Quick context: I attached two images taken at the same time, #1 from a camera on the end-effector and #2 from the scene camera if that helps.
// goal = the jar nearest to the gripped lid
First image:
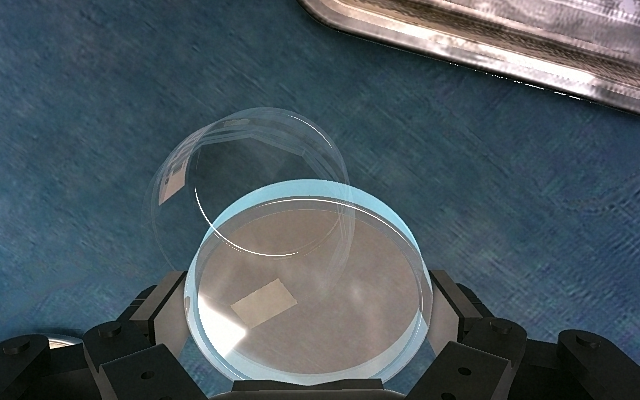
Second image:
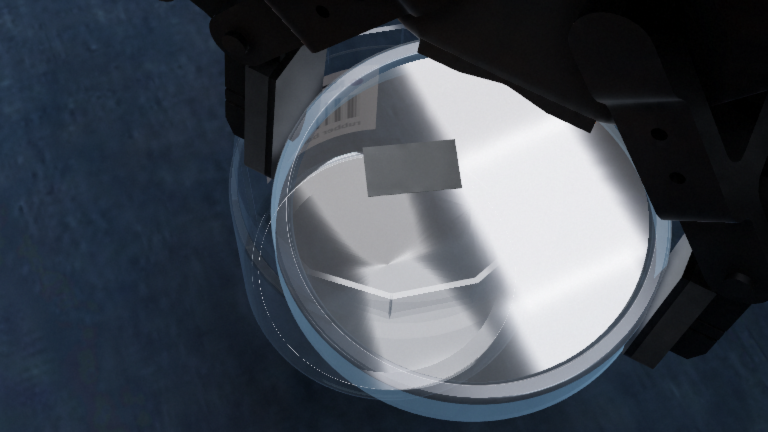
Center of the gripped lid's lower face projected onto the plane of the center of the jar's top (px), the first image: x=310, y=275

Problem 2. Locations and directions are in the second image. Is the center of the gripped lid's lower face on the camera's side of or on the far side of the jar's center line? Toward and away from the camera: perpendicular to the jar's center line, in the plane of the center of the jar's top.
Camera's side
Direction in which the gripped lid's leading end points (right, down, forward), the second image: [-0.01, 0.39, 0.92]
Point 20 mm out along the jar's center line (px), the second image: x=401, y=104
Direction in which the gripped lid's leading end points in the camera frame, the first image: [0.00, -0.38, 0.93]

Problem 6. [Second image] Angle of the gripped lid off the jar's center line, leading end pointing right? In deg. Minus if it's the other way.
+0.6
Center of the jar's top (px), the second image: x=397, y=151
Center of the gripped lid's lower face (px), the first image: x=309, y=287
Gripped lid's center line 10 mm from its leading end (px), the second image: x=469, y=213
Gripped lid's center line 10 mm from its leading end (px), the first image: x=308, y=303
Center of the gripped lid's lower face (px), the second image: x=465, y=231
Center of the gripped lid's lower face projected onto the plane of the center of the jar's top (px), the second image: x=461, y=249

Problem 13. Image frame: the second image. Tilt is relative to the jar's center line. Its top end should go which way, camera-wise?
Away from the camera.
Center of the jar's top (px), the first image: x=245, y=235
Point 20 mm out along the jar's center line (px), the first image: x=233, y=258

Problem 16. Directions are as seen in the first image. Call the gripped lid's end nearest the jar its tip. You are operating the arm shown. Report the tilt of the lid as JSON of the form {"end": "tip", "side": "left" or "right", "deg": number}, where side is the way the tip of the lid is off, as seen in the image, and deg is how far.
{"end": "tip", "side": "left", "deg": 2.1}

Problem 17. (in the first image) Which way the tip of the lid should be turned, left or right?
It should be turned to the right.
